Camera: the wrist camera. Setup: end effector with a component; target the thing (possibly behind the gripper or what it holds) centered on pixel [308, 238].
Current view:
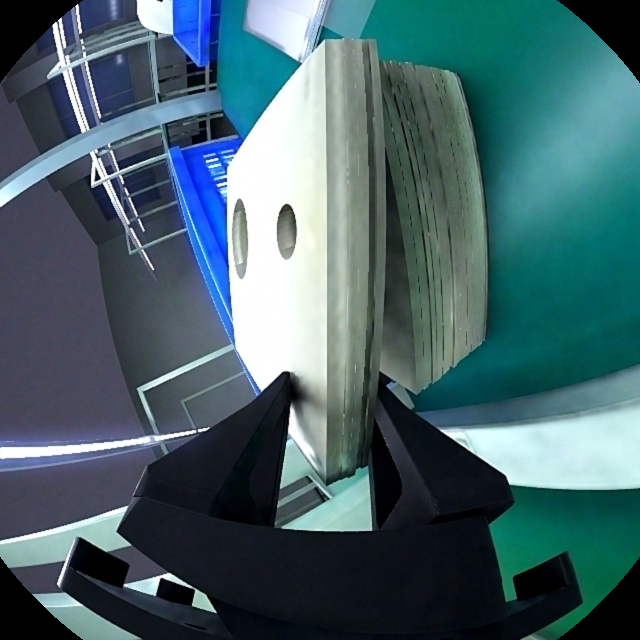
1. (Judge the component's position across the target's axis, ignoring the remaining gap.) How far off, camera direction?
17.7 mm too close to the camera.
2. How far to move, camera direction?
17.7 mm away from the camera.
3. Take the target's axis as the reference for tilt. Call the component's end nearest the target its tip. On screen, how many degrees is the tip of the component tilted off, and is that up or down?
16°, down
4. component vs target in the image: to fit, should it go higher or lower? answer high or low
high
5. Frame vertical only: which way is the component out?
Toward the bottom
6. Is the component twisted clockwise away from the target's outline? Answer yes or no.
No
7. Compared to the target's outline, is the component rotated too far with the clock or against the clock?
against
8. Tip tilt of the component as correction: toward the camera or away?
As correction, the tip should be tilted 2° toward the camera.
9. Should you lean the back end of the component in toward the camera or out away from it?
away
